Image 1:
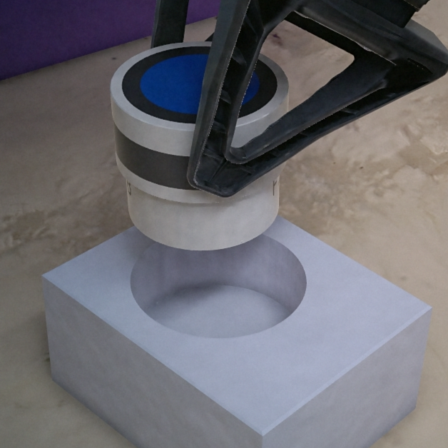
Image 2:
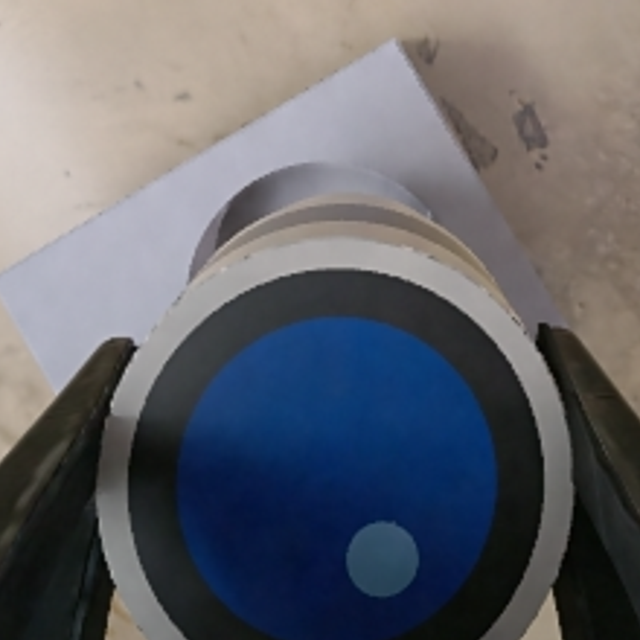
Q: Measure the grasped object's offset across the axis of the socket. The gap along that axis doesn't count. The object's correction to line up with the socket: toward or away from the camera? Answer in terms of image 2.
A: Away
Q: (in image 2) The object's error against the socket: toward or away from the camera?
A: Toward
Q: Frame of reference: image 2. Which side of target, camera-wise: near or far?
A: Near.
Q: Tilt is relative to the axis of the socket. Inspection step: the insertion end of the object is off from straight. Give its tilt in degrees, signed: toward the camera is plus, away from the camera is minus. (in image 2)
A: -2°
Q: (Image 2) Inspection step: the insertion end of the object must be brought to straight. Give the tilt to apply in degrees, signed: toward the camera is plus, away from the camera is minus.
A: 2°
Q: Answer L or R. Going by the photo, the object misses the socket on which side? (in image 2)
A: R
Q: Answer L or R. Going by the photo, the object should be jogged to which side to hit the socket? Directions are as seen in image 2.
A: L
